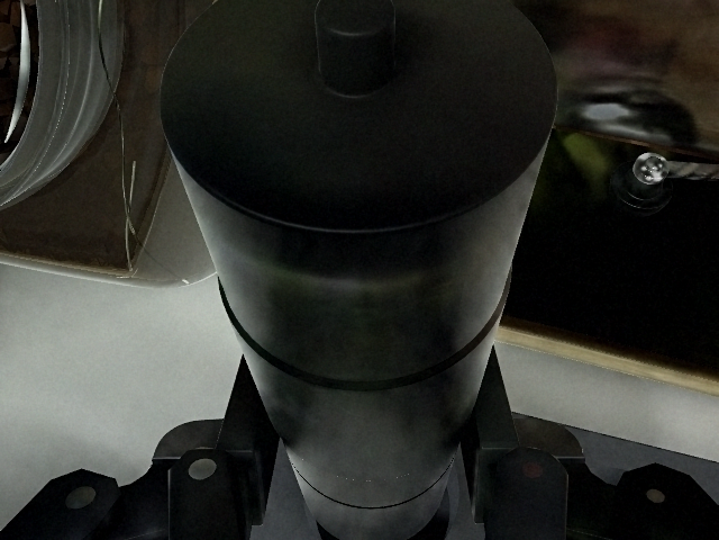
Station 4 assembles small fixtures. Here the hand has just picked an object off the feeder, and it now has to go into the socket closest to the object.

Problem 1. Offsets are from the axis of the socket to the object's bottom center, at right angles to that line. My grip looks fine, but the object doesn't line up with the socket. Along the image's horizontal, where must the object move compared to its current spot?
To the right of it.
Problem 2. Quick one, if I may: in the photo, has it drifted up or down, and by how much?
Up, 4.2 mm
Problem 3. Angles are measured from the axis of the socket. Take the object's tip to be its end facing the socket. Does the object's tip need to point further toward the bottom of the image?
No
